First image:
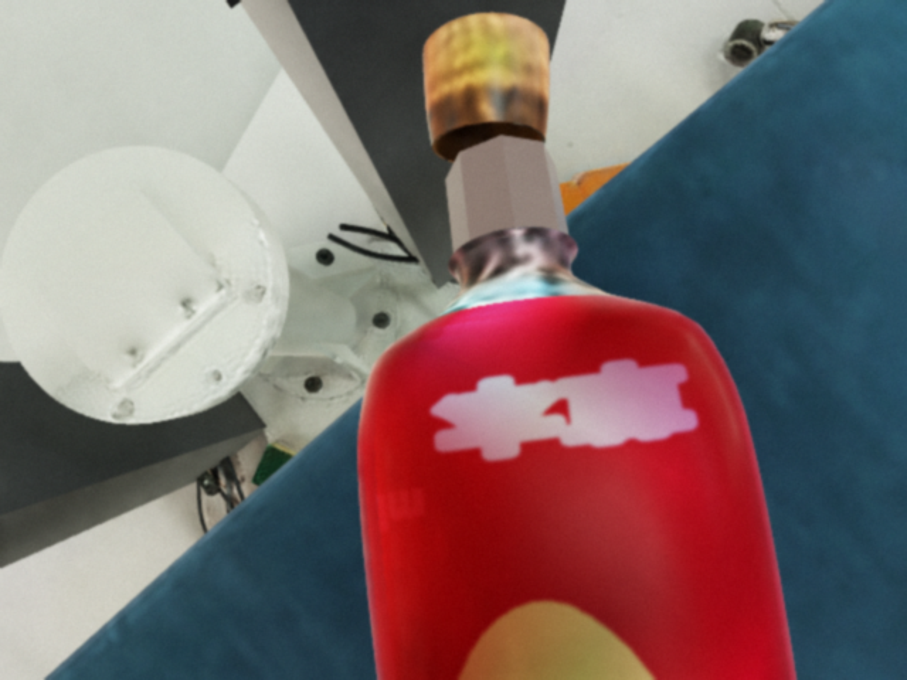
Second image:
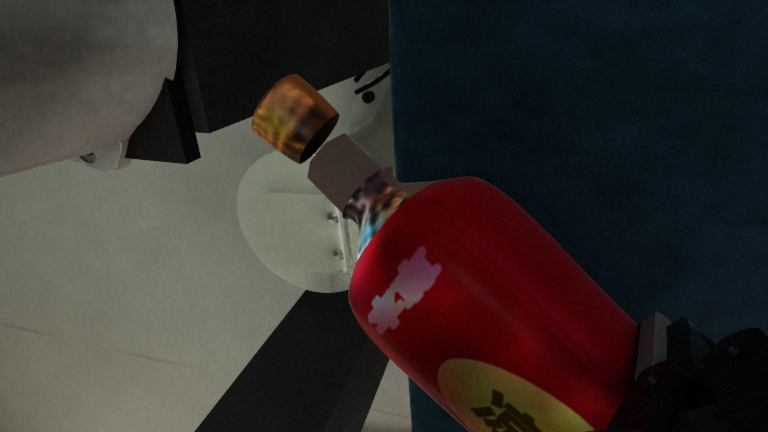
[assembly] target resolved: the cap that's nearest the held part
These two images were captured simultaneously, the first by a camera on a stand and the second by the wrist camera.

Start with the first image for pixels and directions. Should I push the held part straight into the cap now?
Not yet. Swing the held part's rear end 5° to the left and 17° away from the viewer, pivoting on its leading end. Shift the held part 2.6 mm to the left and 9.6 mm away from the viewer. Then guide it straight in.
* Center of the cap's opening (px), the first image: (488, 145)
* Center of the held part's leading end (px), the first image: (500, 172)
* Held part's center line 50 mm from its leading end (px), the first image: (530, 386)
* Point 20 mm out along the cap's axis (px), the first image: (490, 226)
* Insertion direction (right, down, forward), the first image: [-0.03, -1.00, 0.03]
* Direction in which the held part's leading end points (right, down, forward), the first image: [-0.09, -0.94, 0.33]
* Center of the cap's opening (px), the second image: (319, 139)
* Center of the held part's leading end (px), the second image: (330, 157)
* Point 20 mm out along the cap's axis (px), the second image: (355, 168)
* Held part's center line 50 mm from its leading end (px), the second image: (418, 243)
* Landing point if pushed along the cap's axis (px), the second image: (311, 141)
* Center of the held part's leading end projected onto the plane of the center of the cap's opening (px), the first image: (499, 128)

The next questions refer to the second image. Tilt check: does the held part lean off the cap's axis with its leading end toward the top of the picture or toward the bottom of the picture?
Up
